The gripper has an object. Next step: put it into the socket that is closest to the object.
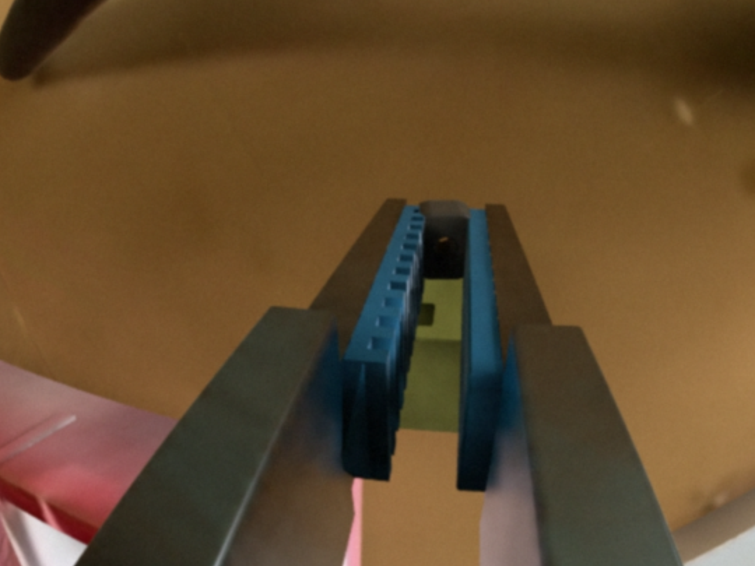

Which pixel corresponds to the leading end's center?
x=441, y=270
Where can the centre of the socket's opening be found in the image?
x=408, y=313
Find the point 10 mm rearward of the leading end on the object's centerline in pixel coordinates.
x=444, y=219
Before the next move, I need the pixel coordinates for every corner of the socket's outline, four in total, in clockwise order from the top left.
x=386, y=300, x=435, y=303, x=432, y=326, x=380, y=322
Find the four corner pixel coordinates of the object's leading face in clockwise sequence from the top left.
x=415, y=261, x=464, y=261, x=469, y=280, x=417, y=280
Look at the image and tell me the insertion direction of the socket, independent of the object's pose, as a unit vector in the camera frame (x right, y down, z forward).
[-0.03, 0.88, 0.47]
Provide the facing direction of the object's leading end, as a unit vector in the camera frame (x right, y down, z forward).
[-0.04, 0.90, 0.44]
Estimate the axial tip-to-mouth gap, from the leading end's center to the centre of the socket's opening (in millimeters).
14 mm
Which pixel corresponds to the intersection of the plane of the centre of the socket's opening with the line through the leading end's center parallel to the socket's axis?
x=439, y=332
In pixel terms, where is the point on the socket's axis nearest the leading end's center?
x=408, y=253
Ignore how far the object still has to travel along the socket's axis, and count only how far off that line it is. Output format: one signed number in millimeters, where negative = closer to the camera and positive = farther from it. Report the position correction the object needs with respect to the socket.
6
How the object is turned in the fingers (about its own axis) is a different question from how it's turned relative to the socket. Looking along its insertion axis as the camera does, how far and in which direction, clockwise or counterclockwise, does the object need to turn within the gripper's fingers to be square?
It needs to turn 7.7° clockwise in the fingers.
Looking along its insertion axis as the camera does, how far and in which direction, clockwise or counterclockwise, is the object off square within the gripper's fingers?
It's 7.7° counterclockwise off square in the fingers.
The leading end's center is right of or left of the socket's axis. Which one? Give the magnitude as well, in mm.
right, 6 mm
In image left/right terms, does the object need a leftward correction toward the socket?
Yes
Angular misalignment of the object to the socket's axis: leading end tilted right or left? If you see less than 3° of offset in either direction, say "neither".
neither
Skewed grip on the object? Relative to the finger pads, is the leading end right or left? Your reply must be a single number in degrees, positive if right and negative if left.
0.1
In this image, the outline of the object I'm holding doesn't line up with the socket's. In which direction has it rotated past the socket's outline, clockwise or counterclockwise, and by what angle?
Counterclockwise, 8.4°.
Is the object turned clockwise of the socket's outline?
No.
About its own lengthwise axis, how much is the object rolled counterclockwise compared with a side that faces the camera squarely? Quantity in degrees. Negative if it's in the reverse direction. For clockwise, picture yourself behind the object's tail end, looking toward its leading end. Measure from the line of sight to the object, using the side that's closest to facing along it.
6.0
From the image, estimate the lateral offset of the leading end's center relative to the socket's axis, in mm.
9 mm
